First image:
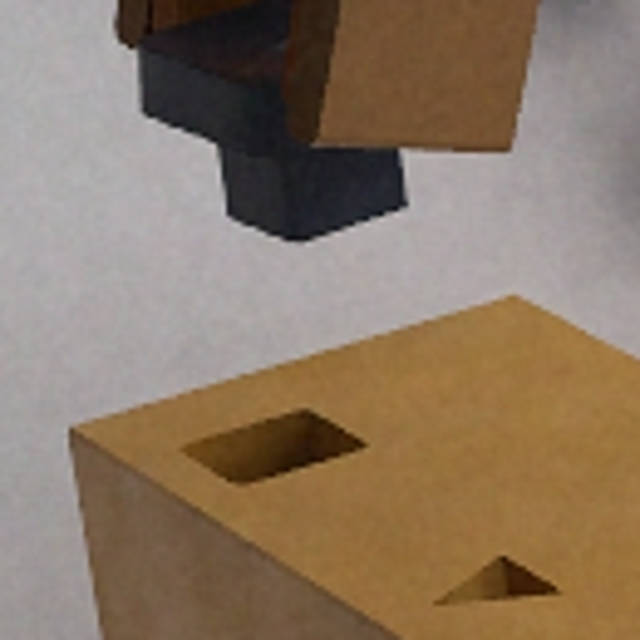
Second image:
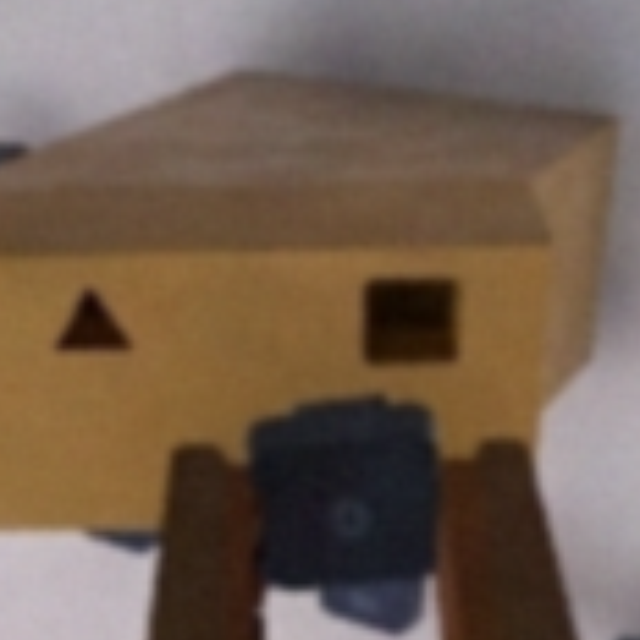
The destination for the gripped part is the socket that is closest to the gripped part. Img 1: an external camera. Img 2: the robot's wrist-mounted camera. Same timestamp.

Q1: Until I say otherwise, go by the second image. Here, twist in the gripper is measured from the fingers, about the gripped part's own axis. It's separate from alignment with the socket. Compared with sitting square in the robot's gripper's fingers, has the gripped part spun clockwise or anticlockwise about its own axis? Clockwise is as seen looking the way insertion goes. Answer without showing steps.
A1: anticlockwise

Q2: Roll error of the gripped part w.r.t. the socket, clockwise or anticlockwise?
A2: anticlockwise

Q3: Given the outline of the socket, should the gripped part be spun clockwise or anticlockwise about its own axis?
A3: clockwise

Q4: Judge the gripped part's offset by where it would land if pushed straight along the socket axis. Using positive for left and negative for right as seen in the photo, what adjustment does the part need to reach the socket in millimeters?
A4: -7.8 mm

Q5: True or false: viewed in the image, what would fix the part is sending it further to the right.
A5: True
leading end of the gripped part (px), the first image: (317, 210)
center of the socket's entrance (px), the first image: (272, 447)
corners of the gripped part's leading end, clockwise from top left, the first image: (222, 215), (338, 177), (413, 206), (296, 245)
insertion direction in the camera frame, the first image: [0.11, 0.90, 0.42]
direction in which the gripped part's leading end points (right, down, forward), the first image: [0.10, 0.90, 0.42]
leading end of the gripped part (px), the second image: (343, 439)
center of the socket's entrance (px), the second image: (411, 322)
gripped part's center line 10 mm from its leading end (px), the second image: (349, 504)
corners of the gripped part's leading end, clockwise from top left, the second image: (289, 404), (387, 393), (396, 472), (301, 483)
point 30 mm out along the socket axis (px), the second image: (444, 499)
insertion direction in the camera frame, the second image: [-0.07, -0.48, 0.87]
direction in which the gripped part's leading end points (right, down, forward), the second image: [-0.07, -0.49, 0.87]
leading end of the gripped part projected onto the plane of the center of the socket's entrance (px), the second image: (334, 343)
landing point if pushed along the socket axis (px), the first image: (355, 469)
